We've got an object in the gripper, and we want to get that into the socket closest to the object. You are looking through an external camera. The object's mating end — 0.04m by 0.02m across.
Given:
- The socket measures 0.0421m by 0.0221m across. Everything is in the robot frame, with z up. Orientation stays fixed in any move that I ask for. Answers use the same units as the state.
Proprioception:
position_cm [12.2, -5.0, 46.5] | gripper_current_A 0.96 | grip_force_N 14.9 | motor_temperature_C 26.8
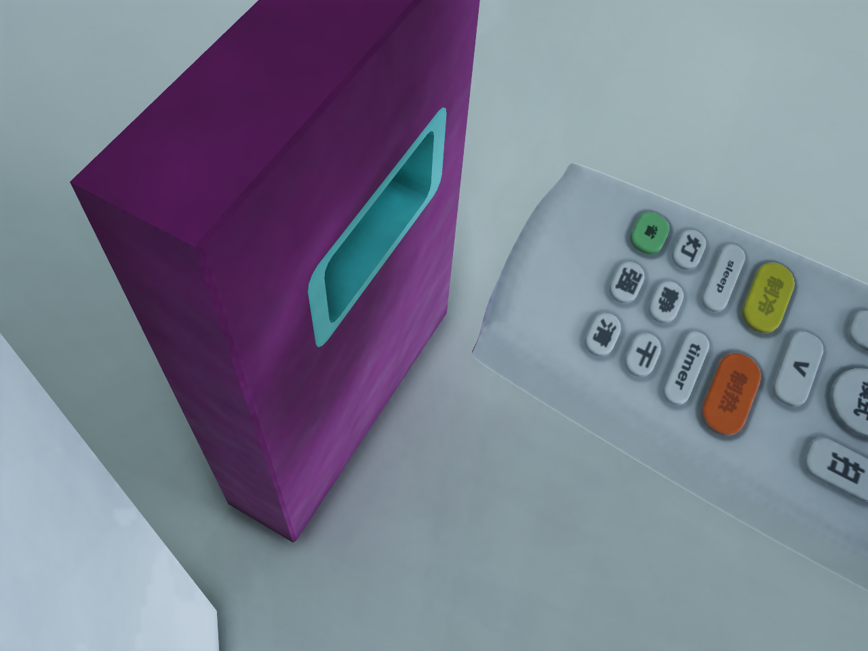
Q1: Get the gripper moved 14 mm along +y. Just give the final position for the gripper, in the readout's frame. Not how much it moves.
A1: [12.2, -3.6, 46.5]
